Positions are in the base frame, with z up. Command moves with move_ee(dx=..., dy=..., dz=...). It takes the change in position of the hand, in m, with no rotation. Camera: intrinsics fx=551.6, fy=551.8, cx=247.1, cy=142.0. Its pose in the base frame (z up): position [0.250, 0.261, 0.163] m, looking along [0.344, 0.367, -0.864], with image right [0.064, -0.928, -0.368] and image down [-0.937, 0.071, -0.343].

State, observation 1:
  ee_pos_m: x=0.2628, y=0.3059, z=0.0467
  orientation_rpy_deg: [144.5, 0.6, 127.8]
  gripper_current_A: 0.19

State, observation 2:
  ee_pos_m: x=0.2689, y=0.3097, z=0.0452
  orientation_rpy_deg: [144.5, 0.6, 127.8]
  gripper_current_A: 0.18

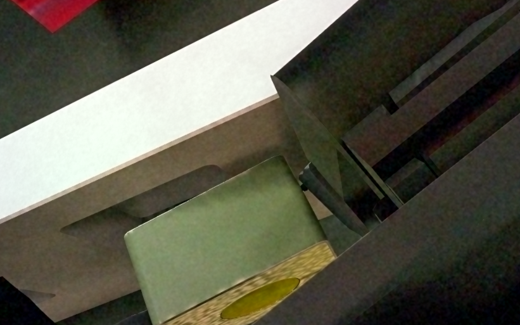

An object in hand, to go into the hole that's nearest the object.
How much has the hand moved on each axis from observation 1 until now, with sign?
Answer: x=0.0061, y=0.0038, z=-0.0015

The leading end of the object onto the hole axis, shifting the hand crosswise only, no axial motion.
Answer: move_ee(dx=-0.0045, dy=0.0124, dz=-0.0014)
